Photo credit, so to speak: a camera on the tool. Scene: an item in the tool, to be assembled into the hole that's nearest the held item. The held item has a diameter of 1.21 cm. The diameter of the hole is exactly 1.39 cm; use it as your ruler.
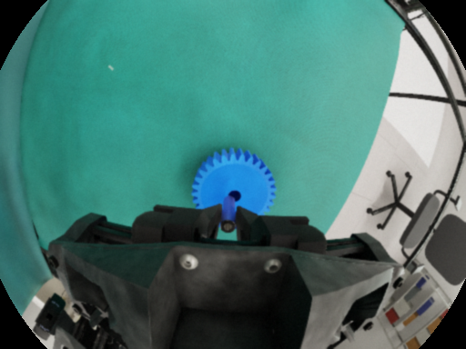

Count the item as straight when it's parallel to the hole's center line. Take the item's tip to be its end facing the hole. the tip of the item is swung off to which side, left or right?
right
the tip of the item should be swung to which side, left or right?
left
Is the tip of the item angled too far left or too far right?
Too far right
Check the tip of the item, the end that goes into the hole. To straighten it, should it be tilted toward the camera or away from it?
Toward the camera
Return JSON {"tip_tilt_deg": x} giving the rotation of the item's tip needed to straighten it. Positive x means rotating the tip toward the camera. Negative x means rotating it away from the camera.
{"tip_tilt_deg": 8.1}
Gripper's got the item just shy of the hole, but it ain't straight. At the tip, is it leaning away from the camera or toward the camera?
Away
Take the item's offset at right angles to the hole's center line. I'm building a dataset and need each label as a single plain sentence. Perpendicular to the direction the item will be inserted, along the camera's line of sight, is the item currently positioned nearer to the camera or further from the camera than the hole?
It is positioned nearer to the camera.
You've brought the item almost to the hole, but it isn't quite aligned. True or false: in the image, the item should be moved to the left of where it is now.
False
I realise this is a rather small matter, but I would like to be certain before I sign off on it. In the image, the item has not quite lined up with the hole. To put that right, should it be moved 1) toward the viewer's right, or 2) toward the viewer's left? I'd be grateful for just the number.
1
